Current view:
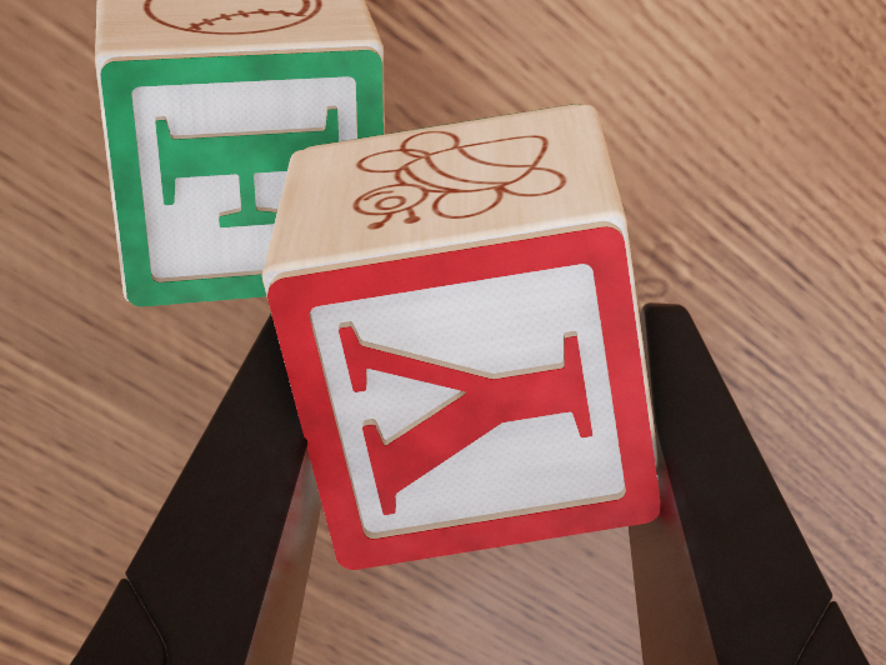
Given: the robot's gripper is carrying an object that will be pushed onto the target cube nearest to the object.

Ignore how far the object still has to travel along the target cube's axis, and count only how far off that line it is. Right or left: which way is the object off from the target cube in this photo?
It's off to the right.
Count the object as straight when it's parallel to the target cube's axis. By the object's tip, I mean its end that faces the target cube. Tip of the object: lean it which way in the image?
Left
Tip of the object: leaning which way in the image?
Right
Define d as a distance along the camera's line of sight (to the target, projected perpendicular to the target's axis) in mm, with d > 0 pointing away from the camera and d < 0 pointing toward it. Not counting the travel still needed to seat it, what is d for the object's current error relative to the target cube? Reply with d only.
5
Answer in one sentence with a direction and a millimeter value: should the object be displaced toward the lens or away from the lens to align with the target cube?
It should be displaced 5 mm toward the lens.
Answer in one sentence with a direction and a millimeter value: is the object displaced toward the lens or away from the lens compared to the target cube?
It is displaced 5 mm away from the lens.
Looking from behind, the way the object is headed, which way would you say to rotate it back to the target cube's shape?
Clockwise.
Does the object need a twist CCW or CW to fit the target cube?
It needs a 10° twist CW.
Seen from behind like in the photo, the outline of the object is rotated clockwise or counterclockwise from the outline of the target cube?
counterclockwise
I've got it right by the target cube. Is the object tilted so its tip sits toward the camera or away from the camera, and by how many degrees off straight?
Tip away from the camera, 6°
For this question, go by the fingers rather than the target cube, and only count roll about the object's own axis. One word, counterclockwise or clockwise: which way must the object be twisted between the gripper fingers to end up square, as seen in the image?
clockwise
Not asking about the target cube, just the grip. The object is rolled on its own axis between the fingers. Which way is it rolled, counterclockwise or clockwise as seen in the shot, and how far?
Counterclockwise, 13°
